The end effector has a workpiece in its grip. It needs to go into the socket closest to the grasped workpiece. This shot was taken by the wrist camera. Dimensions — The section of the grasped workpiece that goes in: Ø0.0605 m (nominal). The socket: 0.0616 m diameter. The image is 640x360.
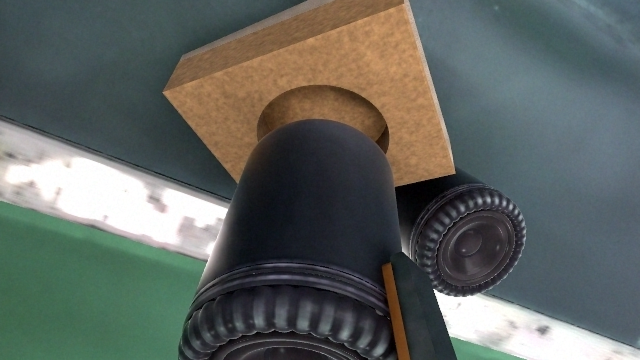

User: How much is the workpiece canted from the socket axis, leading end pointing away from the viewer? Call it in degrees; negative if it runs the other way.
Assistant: +11
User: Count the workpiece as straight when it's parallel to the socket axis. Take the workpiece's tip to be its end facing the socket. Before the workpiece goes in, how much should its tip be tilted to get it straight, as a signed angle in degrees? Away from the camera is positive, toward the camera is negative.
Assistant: -11°
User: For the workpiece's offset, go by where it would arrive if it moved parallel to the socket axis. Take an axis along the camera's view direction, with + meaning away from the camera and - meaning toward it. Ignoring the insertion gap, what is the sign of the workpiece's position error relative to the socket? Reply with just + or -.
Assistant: -
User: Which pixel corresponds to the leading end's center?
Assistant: [319, 179]
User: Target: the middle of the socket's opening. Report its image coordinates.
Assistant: [322, 140]
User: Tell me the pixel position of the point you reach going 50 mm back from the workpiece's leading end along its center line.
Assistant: [307, 272]
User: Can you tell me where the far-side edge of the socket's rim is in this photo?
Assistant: [317, 184]
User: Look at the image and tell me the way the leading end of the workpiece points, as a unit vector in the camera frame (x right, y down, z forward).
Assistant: [0.08, -0.60, 0.80]
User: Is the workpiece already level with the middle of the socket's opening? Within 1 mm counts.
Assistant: No
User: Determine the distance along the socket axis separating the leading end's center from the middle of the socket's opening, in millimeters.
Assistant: 28.7 mm
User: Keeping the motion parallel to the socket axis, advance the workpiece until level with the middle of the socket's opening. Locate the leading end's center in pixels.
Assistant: [324, 133]
